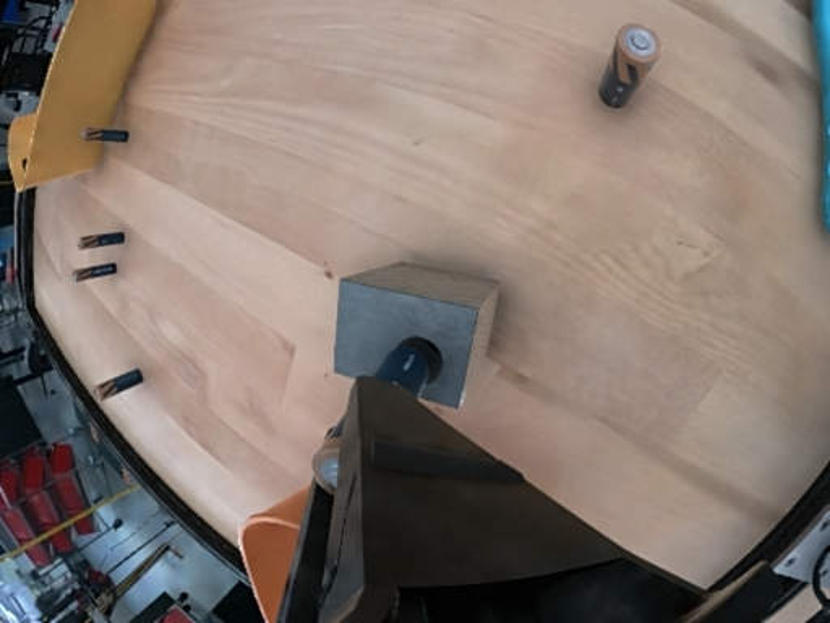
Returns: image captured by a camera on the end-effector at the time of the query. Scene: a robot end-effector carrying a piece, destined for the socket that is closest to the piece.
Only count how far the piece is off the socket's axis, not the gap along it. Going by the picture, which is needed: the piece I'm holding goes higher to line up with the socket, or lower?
higher
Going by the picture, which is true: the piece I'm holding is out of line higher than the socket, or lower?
lower
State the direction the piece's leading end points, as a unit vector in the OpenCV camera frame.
[0.23, -0.30, 0.93]
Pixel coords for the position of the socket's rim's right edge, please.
x=443, y=364
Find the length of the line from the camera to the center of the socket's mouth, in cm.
11.5 cm
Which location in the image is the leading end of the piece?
x=406, y=368
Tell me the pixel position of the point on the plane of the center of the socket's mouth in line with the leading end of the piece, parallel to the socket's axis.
x=410, y=363
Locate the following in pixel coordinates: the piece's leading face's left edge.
x=383, y=366
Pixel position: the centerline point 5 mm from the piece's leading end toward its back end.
x=402, y=375
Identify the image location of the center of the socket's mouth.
x=417, y=361
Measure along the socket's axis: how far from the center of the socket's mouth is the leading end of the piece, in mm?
3.6 mm
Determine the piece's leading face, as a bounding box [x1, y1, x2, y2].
[383, 346, 429, 388]
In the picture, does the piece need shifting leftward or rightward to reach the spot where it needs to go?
It needs shifting rightward.
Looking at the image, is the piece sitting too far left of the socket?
Yes
